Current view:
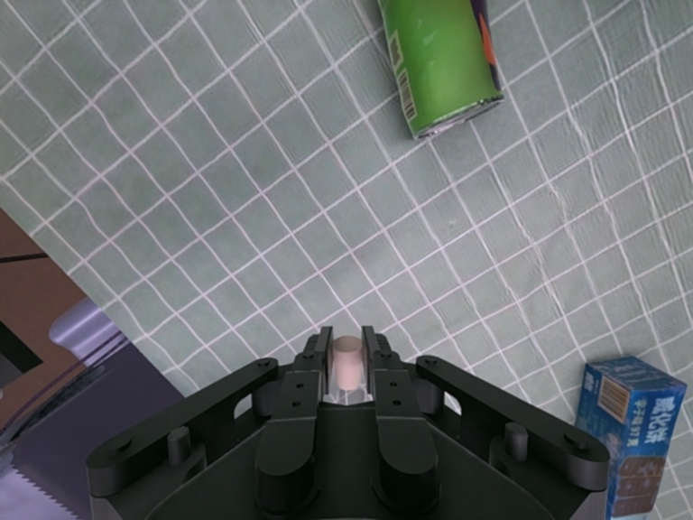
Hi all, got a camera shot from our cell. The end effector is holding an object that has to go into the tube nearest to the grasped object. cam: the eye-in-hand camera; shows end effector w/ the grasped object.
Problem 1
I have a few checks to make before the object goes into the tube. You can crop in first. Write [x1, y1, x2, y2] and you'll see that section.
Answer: [300, 340, 400, 440]
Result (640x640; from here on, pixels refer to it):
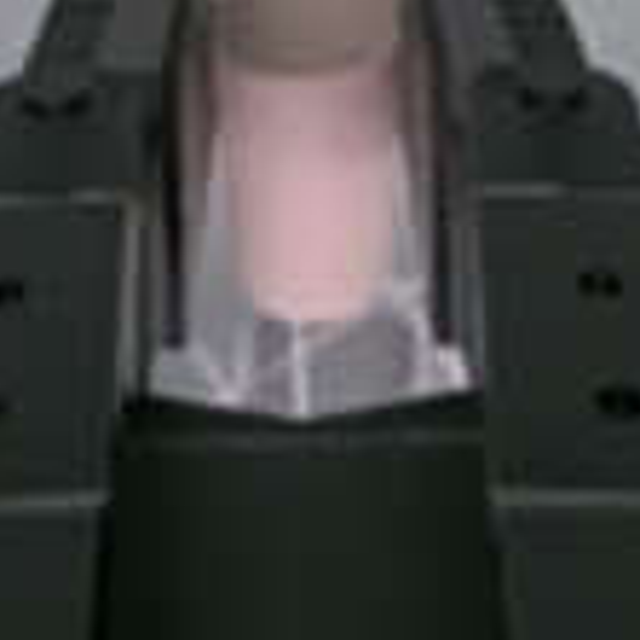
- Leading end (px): (311, 267)
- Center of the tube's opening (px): (331, 349)
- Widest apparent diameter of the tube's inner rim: 169 px
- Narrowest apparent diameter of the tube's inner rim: 133 px
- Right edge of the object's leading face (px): (389, 266)
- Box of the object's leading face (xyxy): [234, 213, 389, 327]
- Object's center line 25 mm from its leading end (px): (306, 45)
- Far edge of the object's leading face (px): (310, 213)
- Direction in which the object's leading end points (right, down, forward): [0.02, 0.97, 0.25]
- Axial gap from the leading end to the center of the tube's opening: 10 mm
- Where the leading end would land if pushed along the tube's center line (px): (313, 352)

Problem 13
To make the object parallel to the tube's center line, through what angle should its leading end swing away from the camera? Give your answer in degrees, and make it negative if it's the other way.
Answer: +0.9

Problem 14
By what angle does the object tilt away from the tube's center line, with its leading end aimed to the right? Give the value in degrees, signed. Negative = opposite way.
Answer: -0.1

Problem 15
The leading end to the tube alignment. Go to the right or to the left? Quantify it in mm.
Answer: Right, 2 mm

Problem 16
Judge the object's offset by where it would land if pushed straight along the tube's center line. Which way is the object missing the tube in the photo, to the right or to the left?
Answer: It's missing it to the left.
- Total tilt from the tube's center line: 0.9°
